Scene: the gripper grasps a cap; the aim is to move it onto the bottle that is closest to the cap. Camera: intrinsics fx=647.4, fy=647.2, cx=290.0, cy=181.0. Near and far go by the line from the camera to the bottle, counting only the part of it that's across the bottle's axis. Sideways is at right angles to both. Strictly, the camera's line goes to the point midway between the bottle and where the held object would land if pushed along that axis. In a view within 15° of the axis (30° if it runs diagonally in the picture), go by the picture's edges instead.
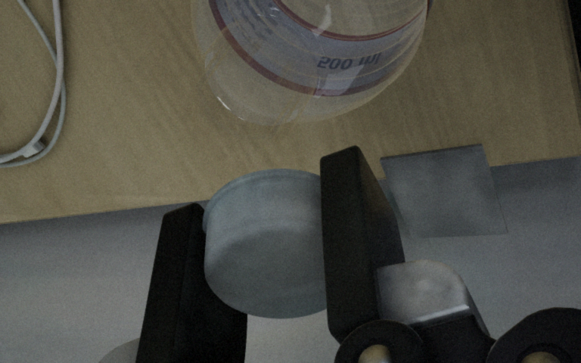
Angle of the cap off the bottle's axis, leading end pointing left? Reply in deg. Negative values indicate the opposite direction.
18
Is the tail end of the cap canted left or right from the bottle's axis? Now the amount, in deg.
Right, 18 degrees
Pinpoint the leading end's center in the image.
(281, 225)
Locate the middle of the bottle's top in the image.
(242, 101)
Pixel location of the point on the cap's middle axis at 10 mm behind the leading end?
(281, 267)
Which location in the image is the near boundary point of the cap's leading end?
(312, 172)
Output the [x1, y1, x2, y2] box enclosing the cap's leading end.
[203, 168, 359, 273]
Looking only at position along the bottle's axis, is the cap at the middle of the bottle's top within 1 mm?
No
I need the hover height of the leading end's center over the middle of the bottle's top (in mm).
28 mm
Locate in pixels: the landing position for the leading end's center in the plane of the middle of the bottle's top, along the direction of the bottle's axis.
(322, 138)
